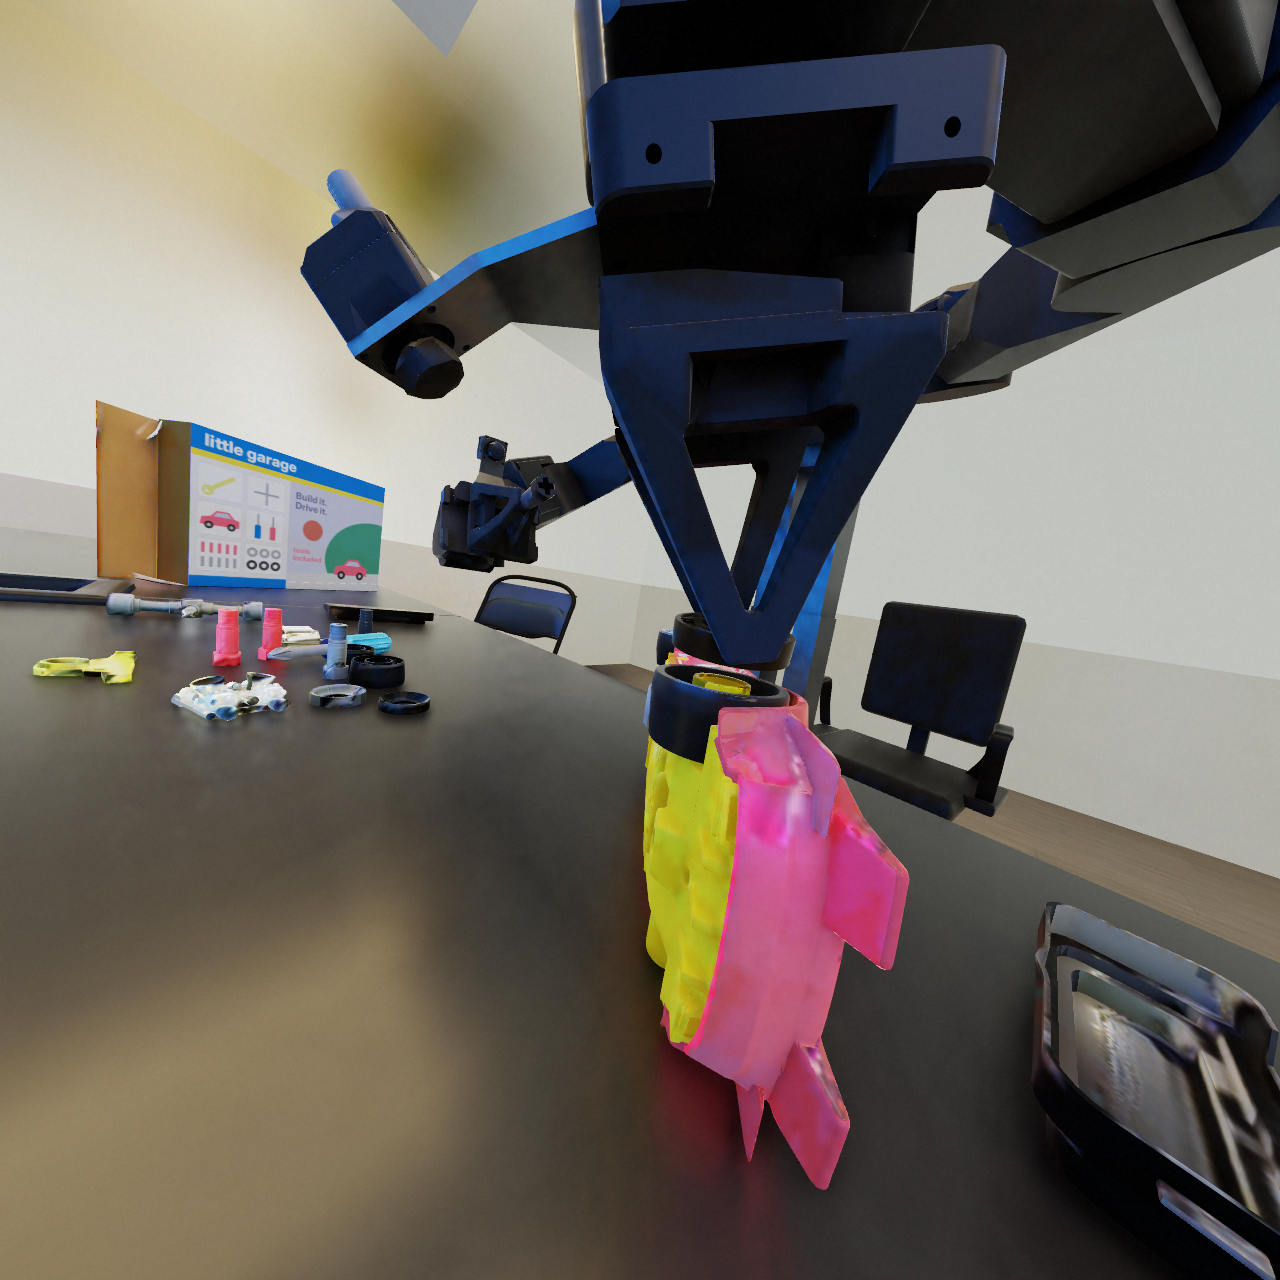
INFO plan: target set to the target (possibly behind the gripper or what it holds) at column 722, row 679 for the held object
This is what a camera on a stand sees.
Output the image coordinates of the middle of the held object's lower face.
(728, 651)

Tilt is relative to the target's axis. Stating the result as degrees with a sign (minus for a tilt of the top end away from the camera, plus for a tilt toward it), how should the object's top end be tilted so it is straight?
-7°

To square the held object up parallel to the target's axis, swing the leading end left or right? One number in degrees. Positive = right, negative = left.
1

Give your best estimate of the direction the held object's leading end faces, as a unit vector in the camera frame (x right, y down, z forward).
[-0.14, 0.96, 0.25]

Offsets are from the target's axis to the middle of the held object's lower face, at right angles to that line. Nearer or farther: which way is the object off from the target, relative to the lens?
Nearer

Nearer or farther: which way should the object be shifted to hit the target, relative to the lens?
Farther

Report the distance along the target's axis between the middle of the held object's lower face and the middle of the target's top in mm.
11.1 mm

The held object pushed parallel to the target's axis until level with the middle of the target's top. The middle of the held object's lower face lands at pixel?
(722, 683)

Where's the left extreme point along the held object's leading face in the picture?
(672, 639)

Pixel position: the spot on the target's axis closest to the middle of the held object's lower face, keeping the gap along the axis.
(727, 648)
